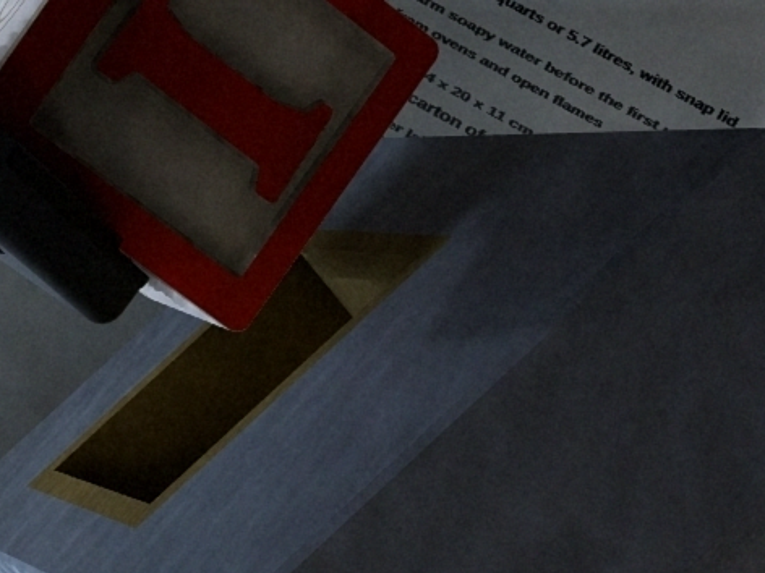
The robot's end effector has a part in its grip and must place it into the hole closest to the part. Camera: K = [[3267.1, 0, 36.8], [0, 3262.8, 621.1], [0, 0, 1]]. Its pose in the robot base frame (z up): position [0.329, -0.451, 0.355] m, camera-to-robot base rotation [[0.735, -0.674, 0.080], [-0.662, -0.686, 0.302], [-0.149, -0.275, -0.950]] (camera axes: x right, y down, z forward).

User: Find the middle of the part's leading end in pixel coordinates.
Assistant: (293, 182)
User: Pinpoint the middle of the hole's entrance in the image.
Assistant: (227, 368)
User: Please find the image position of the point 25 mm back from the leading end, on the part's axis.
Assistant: (67, 12)
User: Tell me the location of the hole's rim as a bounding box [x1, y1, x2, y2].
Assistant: [53, 247, 419, 504]
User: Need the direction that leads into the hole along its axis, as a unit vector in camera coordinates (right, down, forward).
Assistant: [0.64, 0.73, 0.26]
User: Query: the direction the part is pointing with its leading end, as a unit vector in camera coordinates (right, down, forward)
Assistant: [0.79, 0.55, 0.26]
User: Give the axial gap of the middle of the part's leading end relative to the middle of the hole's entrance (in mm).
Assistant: 9.3 mm
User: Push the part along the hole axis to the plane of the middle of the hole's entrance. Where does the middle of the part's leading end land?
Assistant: (358, 263)
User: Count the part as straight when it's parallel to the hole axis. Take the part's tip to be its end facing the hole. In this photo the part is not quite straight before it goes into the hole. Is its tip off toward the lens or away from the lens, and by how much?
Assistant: Away from the lens, 2.3°
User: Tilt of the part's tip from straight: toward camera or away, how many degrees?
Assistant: Away, 2.3°
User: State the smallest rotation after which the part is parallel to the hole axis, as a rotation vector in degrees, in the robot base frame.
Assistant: [1, 7, -12]
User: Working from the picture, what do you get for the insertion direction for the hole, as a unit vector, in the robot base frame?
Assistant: [0.00, -0.84, -0.54]
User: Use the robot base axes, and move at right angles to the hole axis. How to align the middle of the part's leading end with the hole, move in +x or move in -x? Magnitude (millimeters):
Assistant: -x, 14.3 mm
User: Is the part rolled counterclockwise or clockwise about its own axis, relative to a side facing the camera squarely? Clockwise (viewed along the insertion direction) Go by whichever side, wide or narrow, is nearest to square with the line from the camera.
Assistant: Counterclockwise
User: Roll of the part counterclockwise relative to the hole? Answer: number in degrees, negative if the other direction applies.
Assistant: -4.3
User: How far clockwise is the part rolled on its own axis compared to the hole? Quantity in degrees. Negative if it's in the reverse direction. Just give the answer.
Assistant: 4.3
